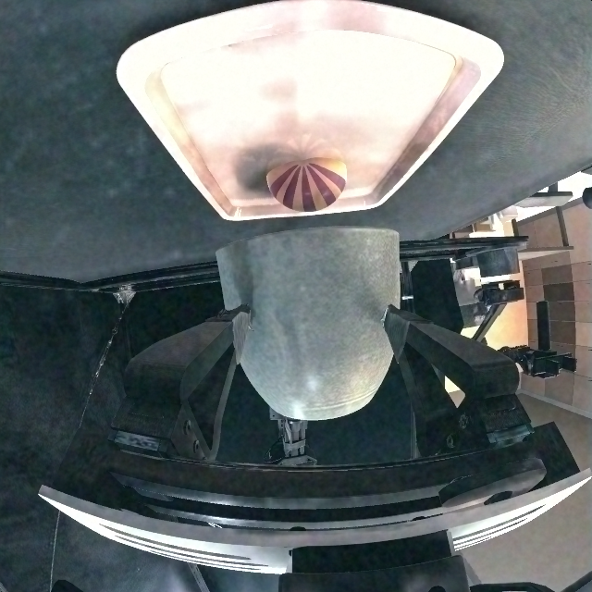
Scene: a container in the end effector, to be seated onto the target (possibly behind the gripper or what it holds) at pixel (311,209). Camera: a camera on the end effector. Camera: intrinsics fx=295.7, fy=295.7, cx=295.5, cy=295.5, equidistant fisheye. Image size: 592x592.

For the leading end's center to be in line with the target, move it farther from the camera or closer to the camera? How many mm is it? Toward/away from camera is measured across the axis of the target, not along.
Can't tell exactly from this view: somewhere between 7 mm closer and 3 mm farther. A closer look or another angle would help.
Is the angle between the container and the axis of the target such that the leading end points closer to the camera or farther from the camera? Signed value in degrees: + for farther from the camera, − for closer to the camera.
-5
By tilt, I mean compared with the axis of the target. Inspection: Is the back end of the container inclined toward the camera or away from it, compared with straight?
The back end is inclined 5° away from the camera.
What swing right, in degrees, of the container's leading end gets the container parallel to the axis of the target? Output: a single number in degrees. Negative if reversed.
-1
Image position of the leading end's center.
(308, 241)
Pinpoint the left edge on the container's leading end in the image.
(221, 251)
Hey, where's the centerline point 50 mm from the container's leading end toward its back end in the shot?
(314, 314)
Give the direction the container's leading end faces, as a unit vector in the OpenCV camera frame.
[-0.09, -0.99, -0.06]
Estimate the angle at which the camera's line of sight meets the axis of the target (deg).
72°
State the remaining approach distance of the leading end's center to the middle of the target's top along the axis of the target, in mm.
22 mm
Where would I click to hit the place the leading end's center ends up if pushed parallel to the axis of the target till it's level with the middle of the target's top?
(304, 211)
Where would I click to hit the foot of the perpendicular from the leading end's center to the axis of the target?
(315, 239)
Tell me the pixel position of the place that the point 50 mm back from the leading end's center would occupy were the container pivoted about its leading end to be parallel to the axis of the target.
(316, 314)
